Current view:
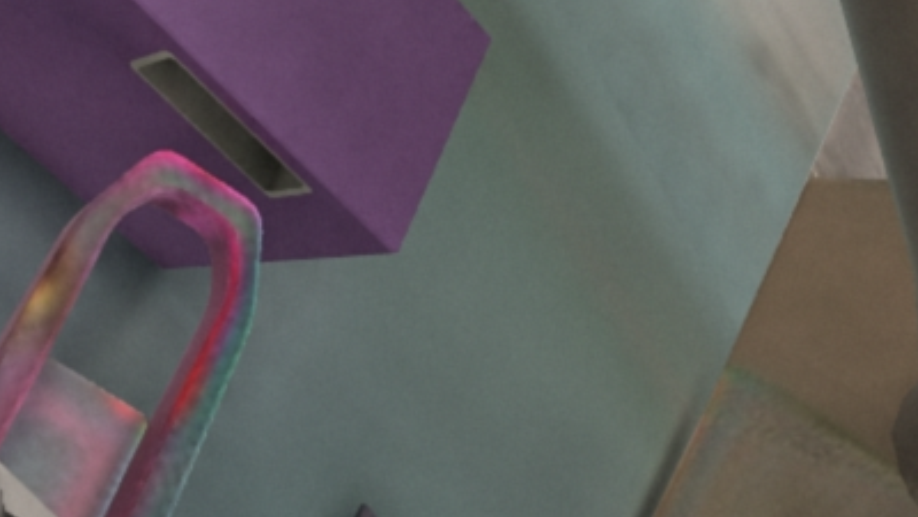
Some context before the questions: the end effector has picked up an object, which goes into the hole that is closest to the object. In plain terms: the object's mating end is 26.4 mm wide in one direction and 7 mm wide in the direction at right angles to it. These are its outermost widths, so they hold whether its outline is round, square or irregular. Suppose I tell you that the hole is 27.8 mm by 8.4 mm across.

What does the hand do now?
Turn the object 16.5 degrees clockwise, as seen from its back end. Move the object 0.002 m left and 0.003 m away from the camera. Then push it straight in.
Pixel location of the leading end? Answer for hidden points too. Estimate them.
[204, 183]
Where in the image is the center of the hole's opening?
[221, 128]
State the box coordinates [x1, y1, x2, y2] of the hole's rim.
[135, 56, 306, 192]
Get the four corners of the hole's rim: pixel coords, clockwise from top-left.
[135, 68], [172, 56], [306, 186], [266, 192]
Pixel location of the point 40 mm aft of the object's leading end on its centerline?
[65, 458]
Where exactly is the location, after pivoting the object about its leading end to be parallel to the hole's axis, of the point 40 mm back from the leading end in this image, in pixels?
[56, 454]
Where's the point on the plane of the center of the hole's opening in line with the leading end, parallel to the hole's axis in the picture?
[237, 122]
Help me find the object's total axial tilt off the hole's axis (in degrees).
1.7 degrees
